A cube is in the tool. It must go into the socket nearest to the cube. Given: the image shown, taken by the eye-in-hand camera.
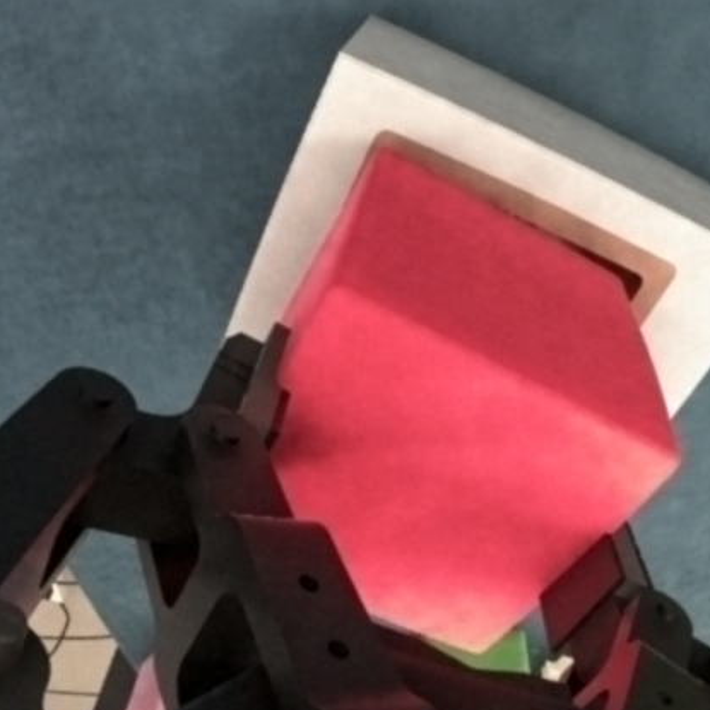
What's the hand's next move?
Roll the cube 5° anticlockwise, as seen from its rear end. Shift the cube 7.1 mm to the right and 5.6 mm away from the viewer. Then push it straight in.
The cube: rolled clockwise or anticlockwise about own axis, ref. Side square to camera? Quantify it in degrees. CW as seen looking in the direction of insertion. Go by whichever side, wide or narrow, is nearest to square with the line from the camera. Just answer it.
clockwise, 26°
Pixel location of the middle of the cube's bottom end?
[436, 316]
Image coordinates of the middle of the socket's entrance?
[462, 331]
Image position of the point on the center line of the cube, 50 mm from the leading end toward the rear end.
[425, 444]
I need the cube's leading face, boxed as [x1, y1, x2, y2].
[264, 141, 622, 454]
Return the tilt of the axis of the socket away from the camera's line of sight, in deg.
32°
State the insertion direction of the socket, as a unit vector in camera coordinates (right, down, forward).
[0.02, -0.45, 0.90]
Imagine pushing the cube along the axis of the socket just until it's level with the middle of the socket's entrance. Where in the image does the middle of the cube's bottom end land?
[436, 312]
